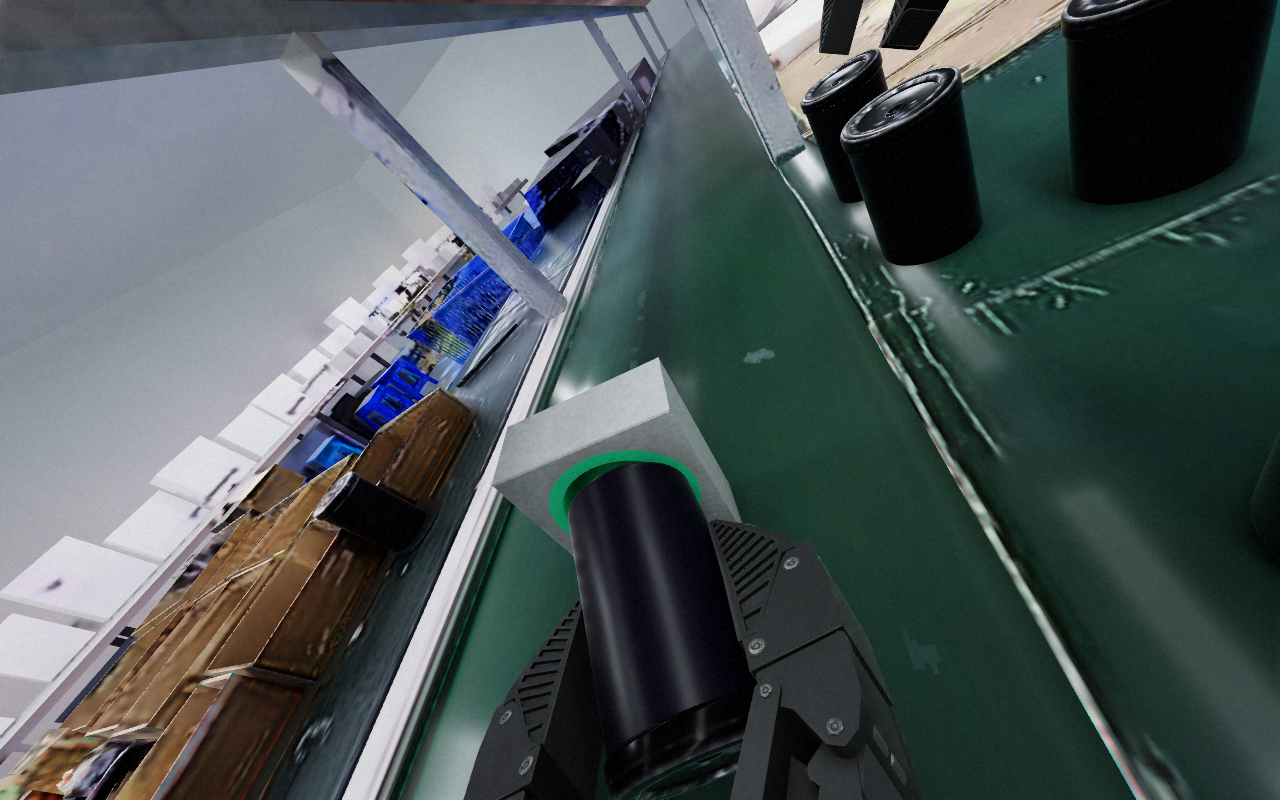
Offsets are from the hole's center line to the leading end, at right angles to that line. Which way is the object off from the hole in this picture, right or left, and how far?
Right, 2 mm

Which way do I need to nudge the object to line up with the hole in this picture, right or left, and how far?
Left, 2 mm

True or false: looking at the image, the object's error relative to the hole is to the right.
True

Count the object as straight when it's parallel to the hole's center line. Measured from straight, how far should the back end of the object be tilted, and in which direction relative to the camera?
2°, toward the camera

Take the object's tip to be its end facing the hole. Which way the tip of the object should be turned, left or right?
It should be turned to the right.

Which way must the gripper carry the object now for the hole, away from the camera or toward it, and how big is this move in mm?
Away from the camera, 8 mm.

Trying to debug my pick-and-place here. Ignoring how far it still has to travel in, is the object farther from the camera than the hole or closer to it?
Closer

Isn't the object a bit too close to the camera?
Yes
